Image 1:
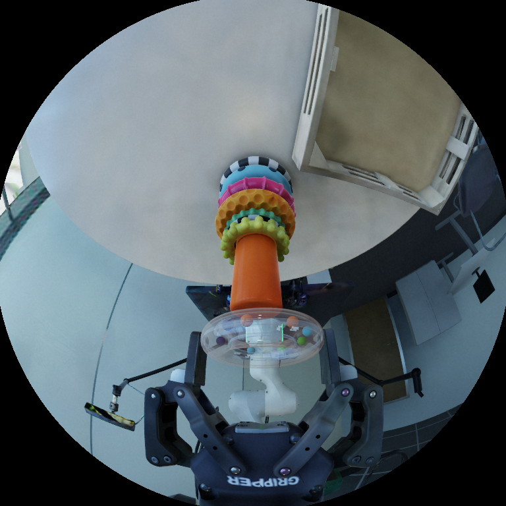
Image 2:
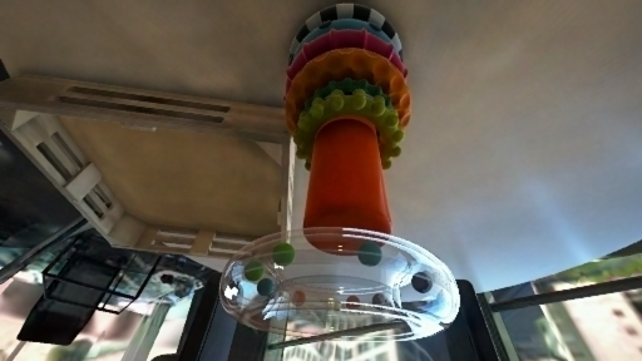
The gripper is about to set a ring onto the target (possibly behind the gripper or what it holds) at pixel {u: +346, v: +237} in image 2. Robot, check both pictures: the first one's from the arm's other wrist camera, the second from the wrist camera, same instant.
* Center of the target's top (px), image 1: (256, 312)
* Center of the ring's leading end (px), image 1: (262, 330)
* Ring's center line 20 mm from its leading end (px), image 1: (262, 357)
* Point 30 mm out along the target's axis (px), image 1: (255, 351)
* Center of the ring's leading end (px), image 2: (336, 267)
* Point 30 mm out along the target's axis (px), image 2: (348, 309)
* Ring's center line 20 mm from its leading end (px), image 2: (334, 324)
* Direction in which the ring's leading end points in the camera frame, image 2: [0.06, -0.78, 0.62]
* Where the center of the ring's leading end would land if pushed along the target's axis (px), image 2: (336, 236)
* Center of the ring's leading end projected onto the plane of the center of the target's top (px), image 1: (262, 312)
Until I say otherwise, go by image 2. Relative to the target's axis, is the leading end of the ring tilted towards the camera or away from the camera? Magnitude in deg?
Towards, 6°
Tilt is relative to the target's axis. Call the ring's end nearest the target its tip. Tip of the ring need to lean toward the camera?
No
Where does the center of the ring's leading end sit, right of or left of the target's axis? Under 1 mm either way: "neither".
Left
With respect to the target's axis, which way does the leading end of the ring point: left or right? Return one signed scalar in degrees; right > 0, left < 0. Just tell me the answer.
0
